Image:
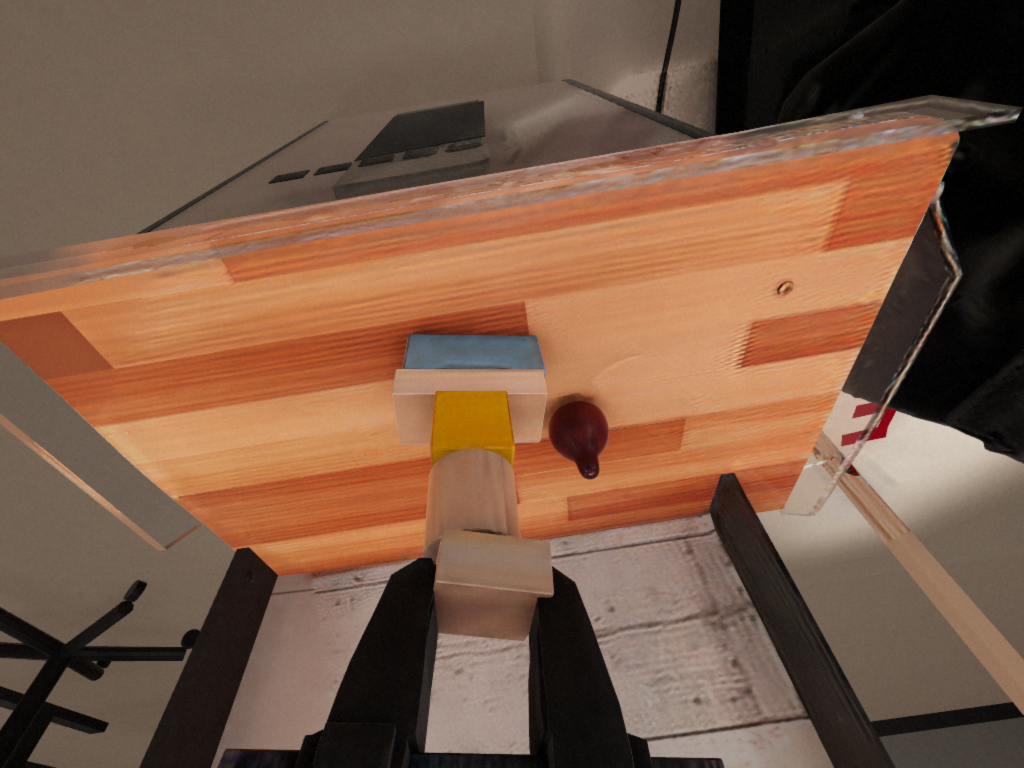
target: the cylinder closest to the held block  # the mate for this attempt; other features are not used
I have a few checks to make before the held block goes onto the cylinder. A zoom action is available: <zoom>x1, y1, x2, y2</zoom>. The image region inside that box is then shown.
<zoom>370, 480, 590, 700</zoom>
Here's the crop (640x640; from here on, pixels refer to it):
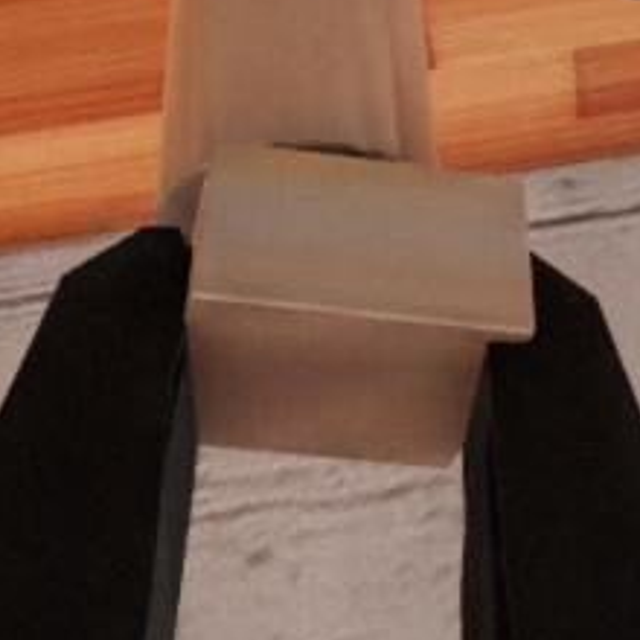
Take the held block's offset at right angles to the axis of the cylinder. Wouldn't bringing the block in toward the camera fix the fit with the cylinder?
No
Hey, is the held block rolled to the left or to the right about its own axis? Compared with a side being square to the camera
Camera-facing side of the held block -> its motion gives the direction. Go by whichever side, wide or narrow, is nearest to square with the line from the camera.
Right
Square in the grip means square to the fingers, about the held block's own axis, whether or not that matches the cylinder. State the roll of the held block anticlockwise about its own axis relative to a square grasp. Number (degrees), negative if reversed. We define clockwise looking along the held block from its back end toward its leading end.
-9
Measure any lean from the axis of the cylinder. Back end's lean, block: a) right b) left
b
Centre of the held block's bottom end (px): (342, 237)
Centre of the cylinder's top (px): (300, 225)
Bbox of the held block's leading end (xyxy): [179, 136, 526, 322]
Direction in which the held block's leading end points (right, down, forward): [0.00, -0.63, 0.78]
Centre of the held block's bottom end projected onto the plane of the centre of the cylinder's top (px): (341, 214)
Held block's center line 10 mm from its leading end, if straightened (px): (346, 339)
